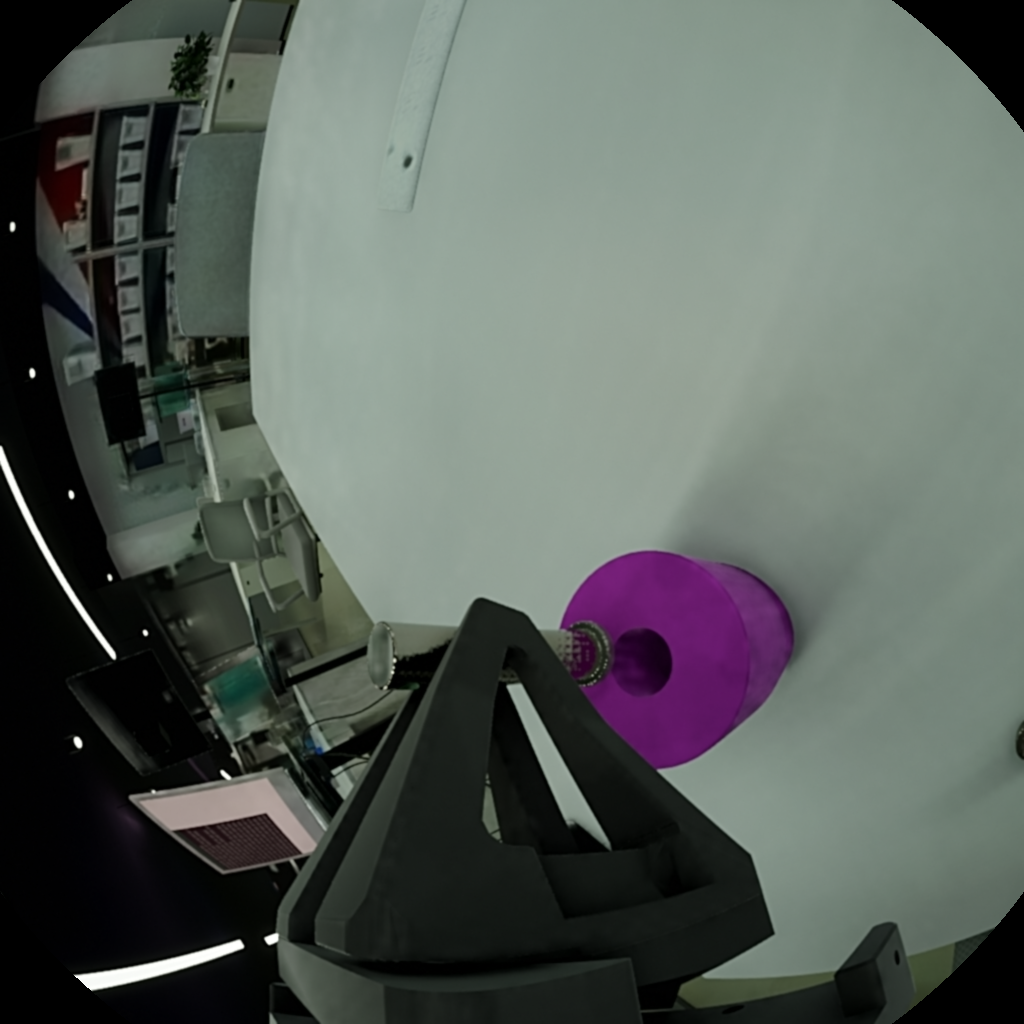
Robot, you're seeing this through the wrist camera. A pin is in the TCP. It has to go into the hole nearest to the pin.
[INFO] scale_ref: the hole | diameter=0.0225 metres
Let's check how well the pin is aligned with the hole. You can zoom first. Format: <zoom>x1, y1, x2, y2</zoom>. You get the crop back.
<zoom>320, 450, 740, 870</zoom>
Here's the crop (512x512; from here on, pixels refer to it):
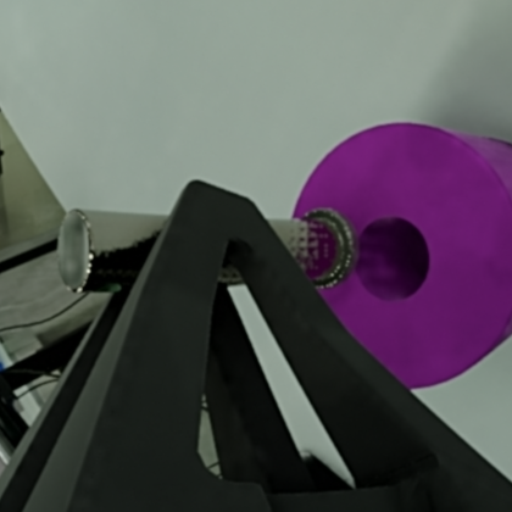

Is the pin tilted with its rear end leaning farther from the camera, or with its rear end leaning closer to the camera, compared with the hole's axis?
farther

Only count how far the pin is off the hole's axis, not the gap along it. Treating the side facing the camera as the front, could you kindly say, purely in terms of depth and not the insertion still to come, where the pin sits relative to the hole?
Behind it

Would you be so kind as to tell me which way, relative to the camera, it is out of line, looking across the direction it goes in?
Away from the camera

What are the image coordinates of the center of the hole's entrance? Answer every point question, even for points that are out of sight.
(390, 259)

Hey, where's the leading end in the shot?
(327, 248)

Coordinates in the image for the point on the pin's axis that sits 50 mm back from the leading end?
(146, 252)

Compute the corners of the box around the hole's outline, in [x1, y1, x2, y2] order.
[354, 216, 429, 301]

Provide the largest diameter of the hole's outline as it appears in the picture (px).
85 px

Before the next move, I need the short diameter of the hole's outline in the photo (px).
75 px

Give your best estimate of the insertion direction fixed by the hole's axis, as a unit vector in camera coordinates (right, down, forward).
[0.72, 0.17, 0.67]

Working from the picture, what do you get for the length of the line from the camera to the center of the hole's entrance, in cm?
14.2 cm

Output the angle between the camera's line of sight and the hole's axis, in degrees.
30.1°

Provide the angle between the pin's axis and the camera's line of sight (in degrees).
39.6°

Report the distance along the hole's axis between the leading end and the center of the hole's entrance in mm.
17.6 mm

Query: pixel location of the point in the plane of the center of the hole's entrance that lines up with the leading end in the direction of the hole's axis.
(366, 242)

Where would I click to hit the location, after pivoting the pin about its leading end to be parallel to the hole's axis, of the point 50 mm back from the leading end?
(156, 264)

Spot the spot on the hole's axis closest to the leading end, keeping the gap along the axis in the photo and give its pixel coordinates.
(352, 266)
